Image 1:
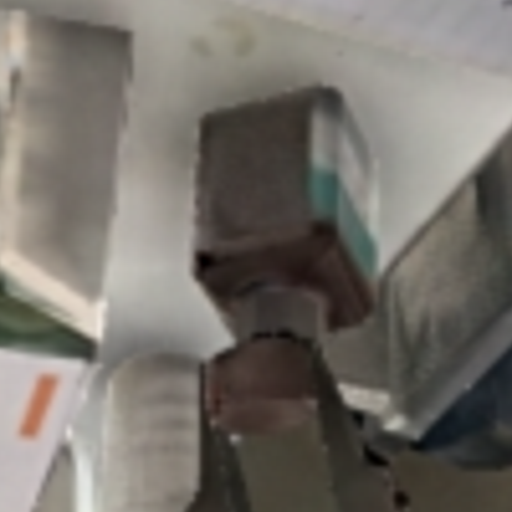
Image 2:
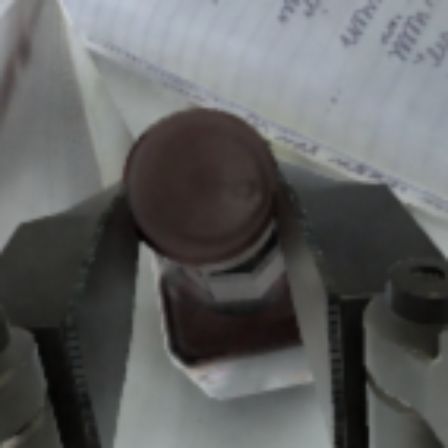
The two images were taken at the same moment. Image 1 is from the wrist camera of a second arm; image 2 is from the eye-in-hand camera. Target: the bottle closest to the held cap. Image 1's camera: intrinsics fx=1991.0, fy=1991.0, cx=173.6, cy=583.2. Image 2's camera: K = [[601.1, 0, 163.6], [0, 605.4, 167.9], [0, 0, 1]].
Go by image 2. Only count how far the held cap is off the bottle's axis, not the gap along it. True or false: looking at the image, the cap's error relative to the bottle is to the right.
False

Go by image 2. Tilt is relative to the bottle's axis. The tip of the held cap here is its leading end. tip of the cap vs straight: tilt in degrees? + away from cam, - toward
+14.6°

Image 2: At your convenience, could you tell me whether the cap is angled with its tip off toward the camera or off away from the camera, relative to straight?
Away

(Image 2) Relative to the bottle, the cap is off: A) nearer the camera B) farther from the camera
B
